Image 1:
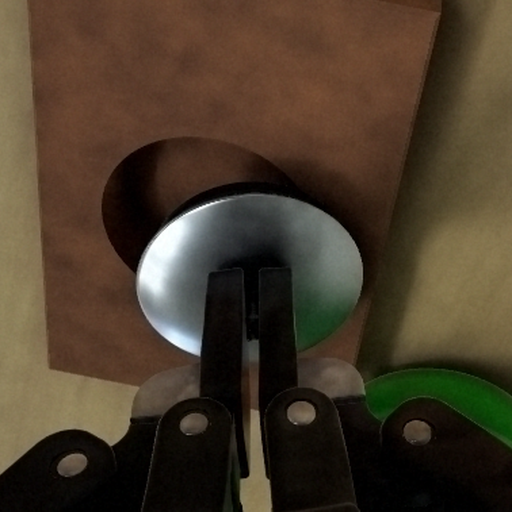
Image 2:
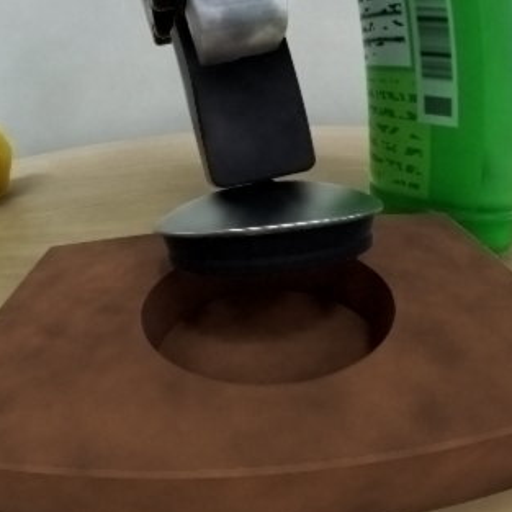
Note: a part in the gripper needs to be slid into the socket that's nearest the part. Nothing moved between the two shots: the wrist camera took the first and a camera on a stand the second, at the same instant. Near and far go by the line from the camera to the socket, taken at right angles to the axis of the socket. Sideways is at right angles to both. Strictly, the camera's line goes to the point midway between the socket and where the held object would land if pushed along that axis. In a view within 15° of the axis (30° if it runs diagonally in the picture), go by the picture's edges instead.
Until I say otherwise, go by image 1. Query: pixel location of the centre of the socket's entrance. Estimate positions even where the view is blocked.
(209, 229)
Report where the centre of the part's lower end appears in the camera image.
(251, 260)
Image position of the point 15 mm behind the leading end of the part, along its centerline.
(252, 305)
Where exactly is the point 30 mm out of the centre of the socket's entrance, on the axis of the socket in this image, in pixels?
(170, 320)
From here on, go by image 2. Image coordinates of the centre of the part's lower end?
(270, 246)
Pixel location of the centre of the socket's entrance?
(267, 295)
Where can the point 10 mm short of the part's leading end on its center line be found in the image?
(265, 202)
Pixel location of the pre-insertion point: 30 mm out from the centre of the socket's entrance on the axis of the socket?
(257, 148)
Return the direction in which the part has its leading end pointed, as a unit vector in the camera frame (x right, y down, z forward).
[0.14, 0.94, 0.31]
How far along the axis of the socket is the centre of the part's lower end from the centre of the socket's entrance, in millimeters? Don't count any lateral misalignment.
5.4 mm
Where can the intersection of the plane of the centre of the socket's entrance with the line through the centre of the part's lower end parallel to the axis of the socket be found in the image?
(272, 268)
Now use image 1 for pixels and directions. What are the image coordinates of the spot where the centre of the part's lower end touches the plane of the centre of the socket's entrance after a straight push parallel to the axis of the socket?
(256, 245)
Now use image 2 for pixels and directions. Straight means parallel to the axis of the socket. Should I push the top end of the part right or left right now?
Right
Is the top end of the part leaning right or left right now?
Left
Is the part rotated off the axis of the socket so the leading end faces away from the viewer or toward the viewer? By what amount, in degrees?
13 deg toward
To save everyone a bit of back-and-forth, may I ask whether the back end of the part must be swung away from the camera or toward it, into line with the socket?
Toward
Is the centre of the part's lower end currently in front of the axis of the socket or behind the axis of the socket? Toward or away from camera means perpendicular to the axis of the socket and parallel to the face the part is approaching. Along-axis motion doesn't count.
behind
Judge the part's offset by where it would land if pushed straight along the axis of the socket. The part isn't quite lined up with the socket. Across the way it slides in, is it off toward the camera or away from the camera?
away
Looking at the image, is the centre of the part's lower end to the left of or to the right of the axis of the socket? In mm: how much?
1.3 mm right
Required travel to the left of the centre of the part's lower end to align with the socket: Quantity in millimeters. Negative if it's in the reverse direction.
1.3
